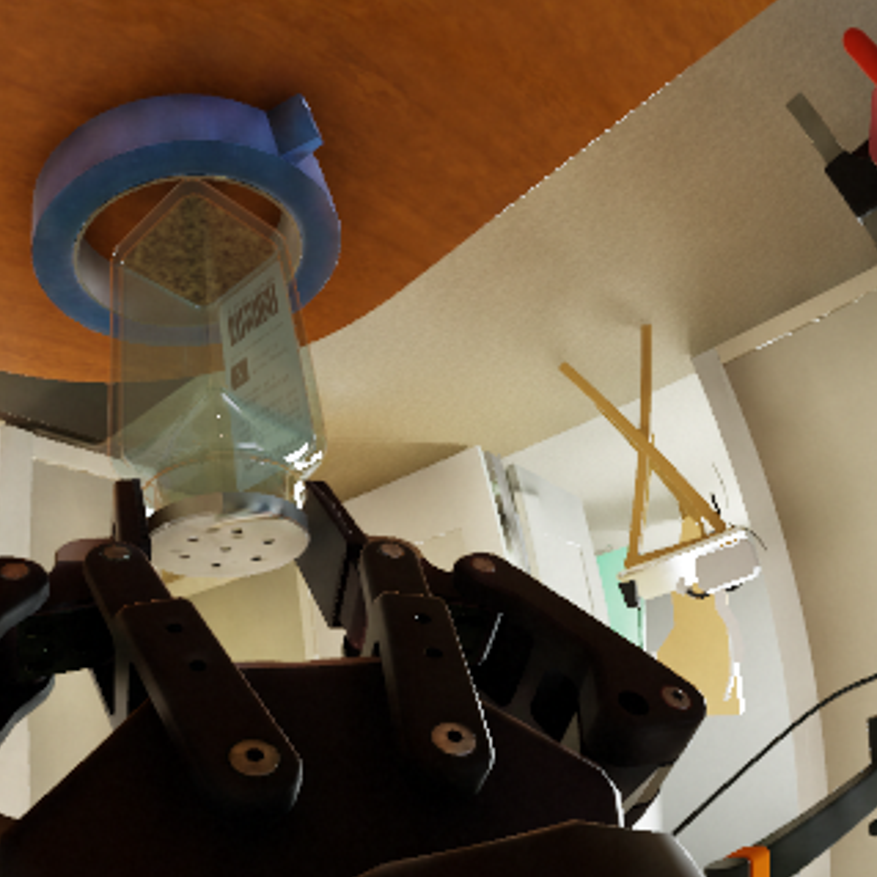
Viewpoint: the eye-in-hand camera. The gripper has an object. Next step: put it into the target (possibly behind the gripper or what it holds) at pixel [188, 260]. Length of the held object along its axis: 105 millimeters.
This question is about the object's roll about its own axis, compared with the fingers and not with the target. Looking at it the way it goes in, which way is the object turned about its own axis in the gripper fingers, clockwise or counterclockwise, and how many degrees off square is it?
33° clockwise

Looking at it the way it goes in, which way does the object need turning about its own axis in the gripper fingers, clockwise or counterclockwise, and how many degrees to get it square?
33° counterclockwise

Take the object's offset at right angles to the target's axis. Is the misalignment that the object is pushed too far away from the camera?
No

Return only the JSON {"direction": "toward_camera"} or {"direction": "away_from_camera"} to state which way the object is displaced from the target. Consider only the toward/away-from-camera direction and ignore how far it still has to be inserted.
{"direction": "toward_camera"}

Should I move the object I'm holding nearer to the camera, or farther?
I should move it farther.

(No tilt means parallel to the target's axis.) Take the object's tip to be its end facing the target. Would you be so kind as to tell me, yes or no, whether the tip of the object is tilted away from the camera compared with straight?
Yes

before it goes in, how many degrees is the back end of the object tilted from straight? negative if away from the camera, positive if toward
+5°

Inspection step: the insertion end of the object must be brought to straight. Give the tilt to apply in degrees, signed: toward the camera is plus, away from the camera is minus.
5°

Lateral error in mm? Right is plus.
3.8 mm

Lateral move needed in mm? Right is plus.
-3.8 mm
